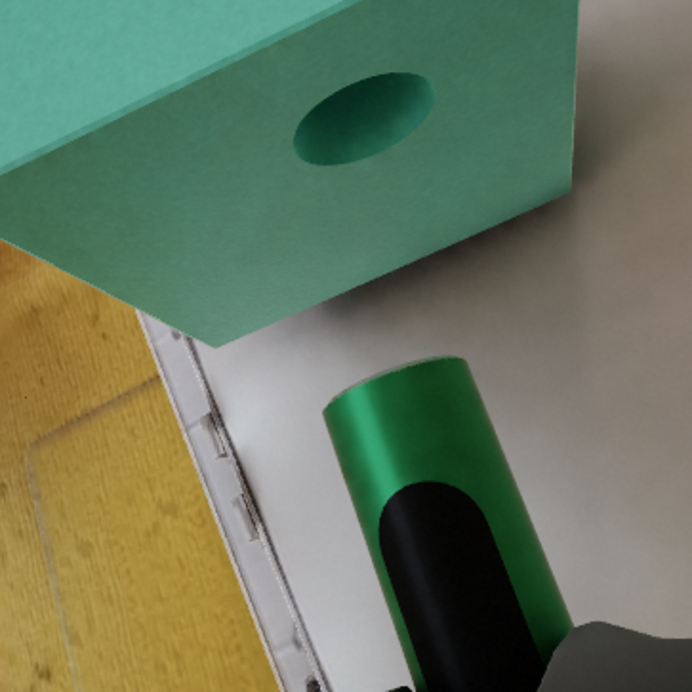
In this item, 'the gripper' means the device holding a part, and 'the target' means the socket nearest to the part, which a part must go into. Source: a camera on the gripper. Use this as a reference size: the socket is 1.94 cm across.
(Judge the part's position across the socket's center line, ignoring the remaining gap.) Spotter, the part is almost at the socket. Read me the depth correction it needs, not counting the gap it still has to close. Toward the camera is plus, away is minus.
-10.0 mm
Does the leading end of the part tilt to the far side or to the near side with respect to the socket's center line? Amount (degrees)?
1° to the far side
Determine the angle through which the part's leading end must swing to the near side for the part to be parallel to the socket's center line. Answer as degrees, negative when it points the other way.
1
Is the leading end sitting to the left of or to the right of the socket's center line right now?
left
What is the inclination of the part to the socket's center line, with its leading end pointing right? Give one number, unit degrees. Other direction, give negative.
1
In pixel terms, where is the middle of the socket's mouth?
(364, 121)
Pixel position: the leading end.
(392, 382)
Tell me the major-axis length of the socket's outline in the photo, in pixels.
153
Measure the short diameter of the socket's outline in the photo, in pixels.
73
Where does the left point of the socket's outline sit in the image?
(294, 152)
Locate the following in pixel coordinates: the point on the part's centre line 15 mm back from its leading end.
(444, 522)
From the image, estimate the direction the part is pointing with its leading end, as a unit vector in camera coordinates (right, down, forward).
[-0.32, -0.89, 0.32]
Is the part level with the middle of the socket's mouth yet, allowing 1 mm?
no
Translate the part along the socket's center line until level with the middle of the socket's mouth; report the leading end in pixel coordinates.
(283, 112)
